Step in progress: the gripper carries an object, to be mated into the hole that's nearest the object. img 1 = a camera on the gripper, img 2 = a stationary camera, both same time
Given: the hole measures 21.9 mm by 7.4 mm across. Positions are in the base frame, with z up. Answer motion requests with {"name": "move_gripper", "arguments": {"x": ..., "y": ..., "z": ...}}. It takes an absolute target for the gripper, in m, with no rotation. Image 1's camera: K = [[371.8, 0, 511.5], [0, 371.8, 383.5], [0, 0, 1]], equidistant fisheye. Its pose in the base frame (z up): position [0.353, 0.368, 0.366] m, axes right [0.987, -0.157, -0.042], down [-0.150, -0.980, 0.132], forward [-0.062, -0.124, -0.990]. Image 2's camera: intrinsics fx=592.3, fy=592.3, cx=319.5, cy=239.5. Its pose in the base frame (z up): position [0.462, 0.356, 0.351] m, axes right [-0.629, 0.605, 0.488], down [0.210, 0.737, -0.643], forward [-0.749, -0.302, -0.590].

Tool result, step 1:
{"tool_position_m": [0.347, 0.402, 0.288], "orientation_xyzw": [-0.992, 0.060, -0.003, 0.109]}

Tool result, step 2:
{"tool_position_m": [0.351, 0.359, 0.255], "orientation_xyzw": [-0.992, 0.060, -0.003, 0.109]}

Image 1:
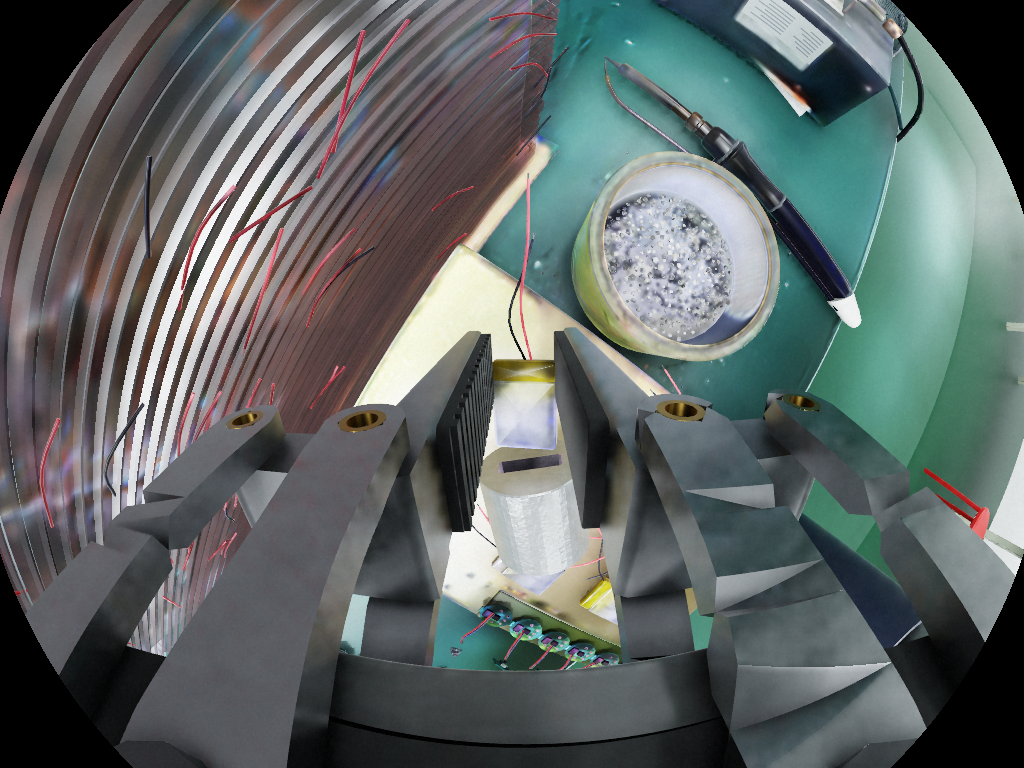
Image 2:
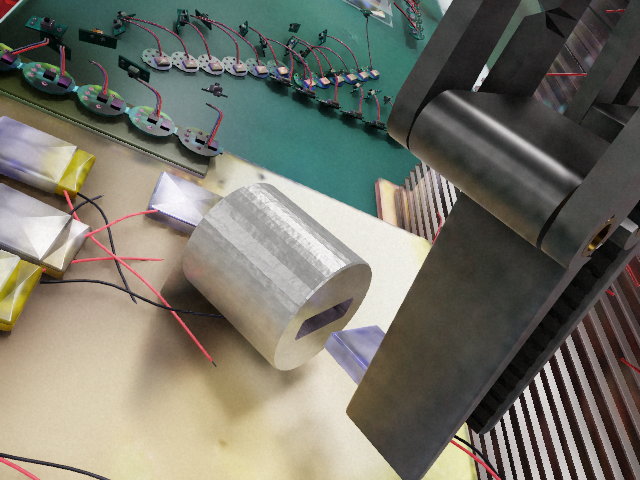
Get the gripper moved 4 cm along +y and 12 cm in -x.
{"name": "move_gripper", "arguments": {"x": 0.231, "y": 0.399, "z": 0.255}}

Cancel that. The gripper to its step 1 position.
{"name": "move_gripper", "arguments": {"x": 0.347, "y": 0.402, "z": 0.288}}

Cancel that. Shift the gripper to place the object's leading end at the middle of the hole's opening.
{"name": "move_gripper", "arguments": {"x": 0.351, "y": 0.351, "z": 0.252}}

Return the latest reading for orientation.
[-0.992, 0.060, -0.003, 0.109]
